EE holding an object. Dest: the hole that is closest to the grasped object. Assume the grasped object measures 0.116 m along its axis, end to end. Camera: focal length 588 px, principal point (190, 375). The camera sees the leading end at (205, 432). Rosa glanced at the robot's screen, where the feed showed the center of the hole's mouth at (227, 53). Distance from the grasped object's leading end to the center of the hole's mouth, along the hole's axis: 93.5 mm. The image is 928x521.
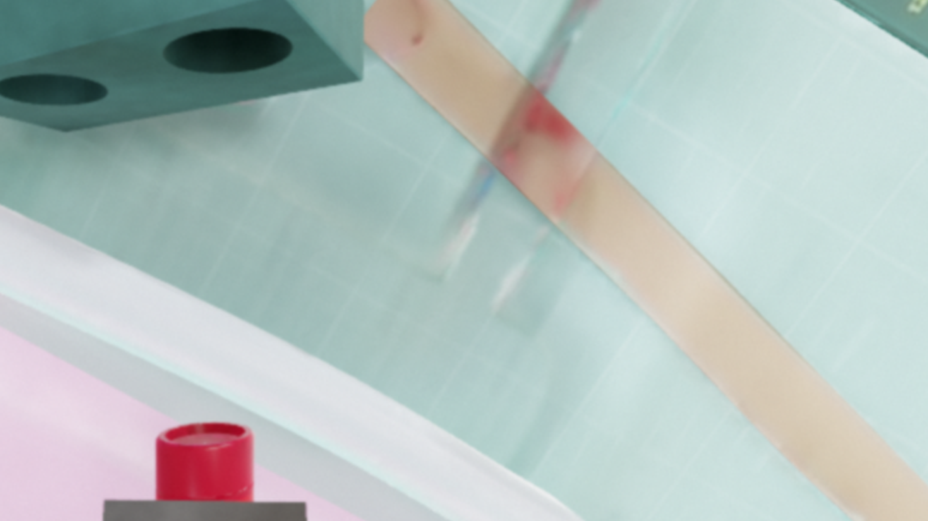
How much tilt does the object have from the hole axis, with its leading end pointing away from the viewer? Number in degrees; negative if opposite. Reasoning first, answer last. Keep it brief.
If it were straight, the object would be seen about 107° from end-on
It's seen about 104° from end-on
Its tail end leans 107 - 104 = 3° toward the viewer, so its leading end points away from the viewer
Final answer: 3
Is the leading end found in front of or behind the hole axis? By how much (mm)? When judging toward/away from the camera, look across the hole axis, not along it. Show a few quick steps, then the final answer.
Leading end at (205, 432), hole at (227, 53)
Gap along the axis ≈ 93.5 mm
Pushed straight in, it lands at (190, 66)
Its miss has a component of 10.8 px away from the viewer
Scale that way ≈ 1.36 px/mm
Offset = 10.8 / 1.36 = 7.9 mm
Final answer: 7.9 mm behind
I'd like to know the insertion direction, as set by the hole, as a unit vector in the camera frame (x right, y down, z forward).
[-0.04, -0.98, -0.20]
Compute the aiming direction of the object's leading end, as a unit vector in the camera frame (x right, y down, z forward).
[-0.05, -0.99, -0.14]
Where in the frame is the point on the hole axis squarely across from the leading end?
(238, 440)
